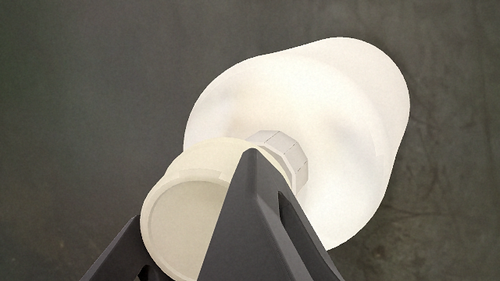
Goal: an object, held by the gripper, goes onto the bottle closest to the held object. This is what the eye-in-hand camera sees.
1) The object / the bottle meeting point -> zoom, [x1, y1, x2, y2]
[110, 41, 350, 281]
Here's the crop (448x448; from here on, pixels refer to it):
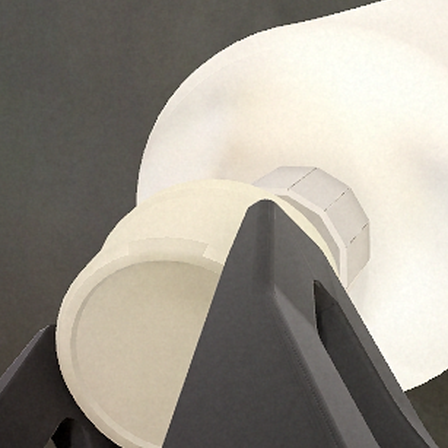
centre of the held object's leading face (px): (221, 292)
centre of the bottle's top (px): (271, 263)
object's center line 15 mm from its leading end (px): (196, 331)
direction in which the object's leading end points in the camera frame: [0.21, -0.29, 0.93]
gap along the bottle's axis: 39 mm
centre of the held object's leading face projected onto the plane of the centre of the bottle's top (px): (290, 231)
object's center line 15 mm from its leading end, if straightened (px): (185, 323)
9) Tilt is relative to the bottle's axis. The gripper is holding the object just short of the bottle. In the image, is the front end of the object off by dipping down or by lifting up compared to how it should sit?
up
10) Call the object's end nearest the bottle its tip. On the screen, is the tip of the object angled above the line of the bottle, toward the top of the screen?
Yes
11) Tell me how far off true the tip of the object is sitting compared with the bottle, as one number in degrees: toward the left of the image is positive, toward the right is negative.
6°
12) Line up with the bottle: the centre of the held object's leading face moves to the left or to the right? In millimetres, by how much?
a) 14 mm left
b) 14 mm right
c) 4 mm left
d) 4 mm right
c
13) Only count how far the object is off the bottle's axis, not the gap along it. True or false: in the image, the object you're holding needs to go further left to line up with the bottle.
True
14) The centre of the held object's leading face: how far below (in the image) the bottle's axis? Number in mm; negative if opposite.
-7
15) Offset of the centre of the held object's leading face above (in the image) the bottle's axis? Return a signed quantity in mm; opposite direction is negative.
7
